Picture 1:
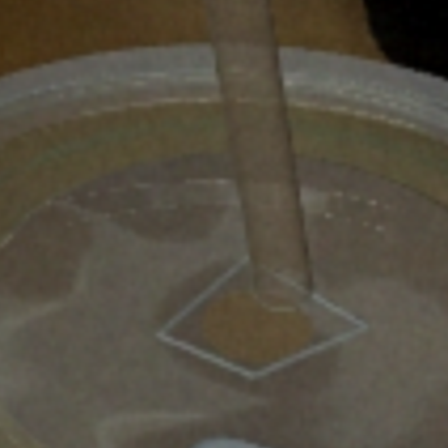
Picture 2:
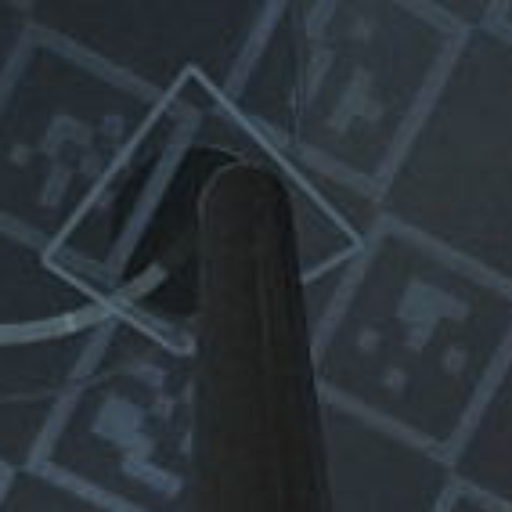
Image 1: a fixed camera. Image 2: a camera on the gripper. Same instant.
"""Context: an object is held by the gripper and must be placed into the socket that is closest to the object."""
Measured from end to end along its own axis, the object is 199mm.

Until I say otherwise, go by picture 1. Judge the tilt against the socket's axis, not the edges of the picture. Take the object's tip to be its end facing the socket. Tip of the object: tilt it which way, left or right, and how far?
8.4° to the left
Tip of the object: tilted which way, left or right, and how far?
8.4° to the right
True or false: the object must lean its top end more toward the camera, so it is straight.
False
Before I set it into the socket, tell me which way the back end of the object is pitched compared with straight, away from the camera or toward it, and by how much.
Toward the camera by 1.8°
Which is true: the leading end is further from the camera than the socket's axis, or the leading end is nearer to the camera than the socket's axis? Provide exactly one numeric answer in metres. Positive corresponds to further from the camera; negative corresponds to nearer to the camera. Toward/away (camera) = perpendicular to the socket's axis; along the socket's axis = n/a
0.0009
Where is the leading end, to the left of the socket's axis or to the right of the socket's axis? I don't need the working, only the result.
Right
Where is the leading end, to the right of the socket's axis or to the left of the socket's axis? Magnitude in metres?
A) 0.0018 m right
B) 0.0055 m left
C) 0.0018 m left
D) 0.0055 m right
A
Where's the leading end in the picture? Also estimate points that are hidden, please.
(285, 291)
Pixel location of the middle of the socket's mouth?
(266, 313)
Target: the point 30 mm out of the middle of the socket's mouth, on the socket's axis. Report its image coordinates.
(273, 67)
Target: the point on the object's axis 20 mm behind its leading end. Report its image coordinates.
(259, 135)
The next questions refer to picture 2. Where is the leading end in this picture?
(245, 208)
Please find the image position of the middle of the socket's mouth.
(211, 214)
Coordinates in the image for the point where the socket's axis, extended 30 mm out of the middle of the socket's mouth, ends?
(288, 283)
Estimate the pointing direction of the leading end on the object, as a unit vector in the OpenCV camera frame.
[0.00, -0.31, 0.95]
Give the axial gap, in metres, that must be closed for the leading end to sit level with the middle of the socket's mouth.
0.0023 m
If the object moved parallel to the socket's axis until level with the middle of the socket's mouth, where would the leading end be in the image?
(240, 204)
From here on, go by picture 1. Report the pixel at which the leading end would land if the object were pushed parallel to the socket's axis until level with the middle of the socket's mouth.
(284, 308)
